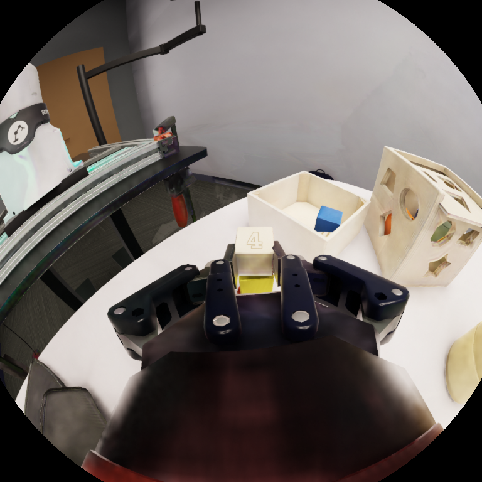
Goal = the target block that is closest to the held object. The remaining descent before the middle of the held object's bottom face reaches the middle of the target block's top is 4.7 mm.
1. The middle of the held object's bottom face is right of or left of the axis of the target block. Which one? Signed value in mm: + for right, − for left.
0.5

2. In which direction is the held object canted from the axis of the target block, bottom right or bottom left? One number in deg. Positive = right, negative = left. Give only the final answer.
0.8

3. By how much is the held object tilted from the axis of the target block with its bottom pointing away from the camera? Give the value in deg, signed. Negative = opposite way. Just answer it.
1.0

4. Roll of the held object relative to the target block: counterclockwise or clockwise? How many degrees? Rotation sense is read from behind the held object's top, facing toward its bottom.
Clockwise, 5.7 degrees

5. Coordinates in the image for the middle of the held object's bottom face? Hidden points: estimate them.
(255, 262)

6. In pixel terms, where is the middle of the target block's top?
(255, 265)

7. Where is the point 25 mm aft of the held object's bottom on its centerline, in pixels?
(254, 242)

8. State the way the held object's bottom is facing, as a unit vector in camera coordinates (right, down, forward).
[0.09, 0.72, 0.69]

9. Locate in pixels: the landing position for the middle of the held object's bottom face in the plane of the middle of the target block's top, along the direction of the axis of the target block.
(255, 266)
